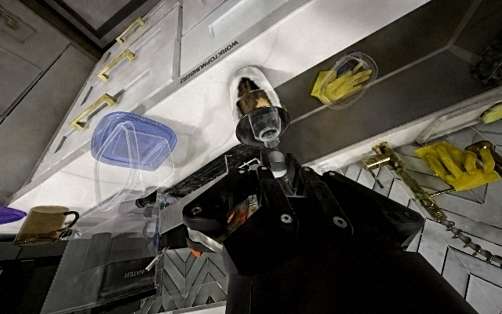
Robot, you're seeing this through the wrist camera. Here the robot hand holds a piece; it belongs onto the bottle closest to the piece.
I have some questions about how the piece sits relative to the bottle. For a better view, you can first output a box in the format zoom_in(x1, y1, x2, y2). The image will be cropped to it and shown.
zoom_in(220, 100, 320, 200)
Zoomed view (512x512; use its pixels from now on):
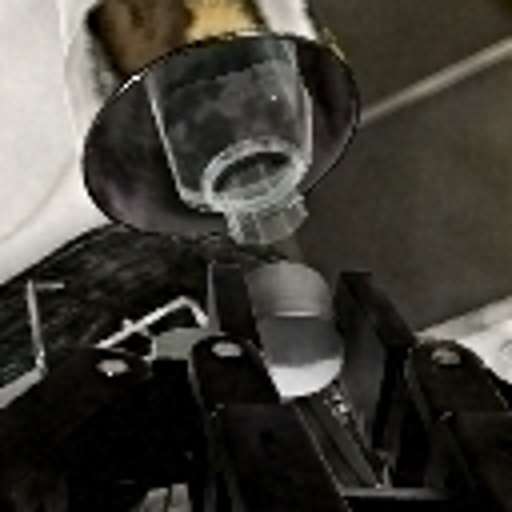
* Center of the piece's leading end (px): [278, 303]
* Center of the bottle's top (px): [269, 222]
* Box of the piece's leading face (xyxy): [227, 260, 330, 342]
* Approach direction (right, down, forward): [-0.22, -0.83, 0.52]
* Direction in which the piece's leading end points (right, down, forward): [0.00, -0.60, 0.80]
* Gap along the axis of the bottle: 15.8 mm
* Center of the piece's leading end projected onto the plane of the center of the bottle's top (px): [258, 247]
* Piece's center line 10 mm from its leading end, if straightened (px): [292, 341]
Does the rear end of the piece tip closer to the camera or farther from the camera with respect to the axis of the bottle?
Closer
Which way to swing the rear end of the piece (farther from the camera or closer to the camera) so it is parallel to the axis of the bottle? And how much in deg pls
24 degrees farther
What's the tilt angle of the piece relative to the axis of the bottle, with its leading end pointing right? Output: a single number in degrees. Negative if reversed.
5
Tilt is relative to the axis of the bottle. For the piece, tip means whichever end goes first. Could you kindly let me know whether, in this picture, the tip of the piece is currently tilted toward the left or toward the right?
The tip is tilted toward the right.
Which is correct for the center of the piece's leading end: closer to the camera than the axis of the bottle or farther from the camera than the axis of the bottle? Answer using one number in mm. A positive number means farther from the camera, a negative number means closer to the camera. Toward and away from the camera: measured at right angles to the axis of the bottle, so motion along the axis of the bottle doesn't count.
8.3
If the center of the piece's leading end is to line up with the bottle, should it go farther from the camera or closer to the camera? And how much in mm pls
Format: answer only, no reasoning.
8.3 mm closer
